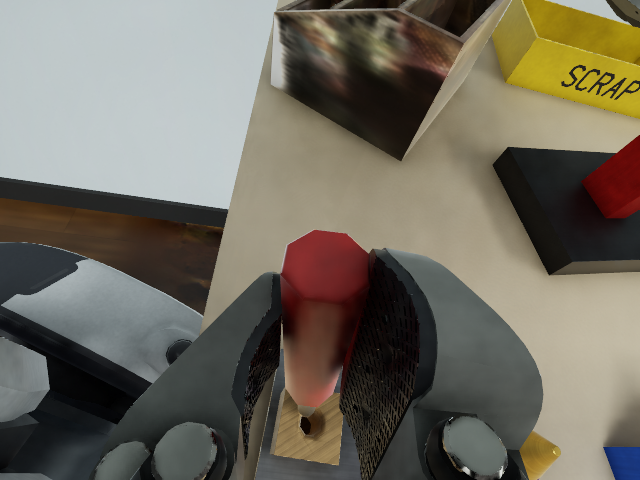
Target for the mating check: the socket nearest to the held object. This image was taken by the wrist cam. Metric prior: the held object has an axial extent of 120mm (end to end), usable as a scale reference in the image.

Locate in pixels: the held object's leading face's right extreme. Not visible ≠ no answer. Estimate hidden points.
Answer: (315, 406)

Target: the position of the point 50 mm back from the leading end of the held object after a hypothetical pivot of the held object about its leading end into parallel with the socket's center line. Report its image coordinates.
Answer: (327, 392)

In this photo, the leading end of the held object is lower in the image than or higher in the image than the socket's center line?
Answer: Higher

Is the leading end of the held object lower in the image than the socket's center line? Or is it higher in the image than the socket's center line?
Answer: Higher

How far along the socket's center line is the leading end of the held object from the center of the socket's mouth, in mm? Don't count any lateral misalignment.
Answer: Hard to tell when looking along the axis: about 0 to 10 mm. A side view would settle it.

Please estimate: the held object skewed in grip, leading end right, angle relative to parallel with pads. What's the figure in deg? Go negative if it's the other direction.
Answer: 1

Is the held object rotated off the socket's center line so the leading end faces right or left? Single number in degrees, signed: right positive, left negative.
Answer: 7

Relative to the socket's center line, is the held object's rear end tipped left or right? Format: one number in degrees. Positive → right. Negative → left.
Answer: -7

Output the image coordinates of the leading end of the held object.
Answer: (306, 407)

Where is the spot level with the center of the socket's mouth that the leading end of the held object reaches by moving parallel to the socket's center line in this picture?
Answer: (305, 407)

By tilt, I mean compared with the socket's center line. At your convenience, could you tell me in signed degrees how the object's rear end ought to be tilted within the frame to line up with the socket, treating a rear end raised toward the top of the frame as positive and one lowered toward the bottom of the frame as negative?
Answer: -7°

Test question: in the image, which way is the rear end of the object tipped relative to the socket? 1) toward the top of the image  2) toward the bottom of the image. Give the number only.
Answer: 1

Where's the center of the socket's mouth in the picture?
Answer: (311, 422)

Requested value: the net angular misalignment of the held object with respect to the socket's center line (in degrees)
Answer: 10°
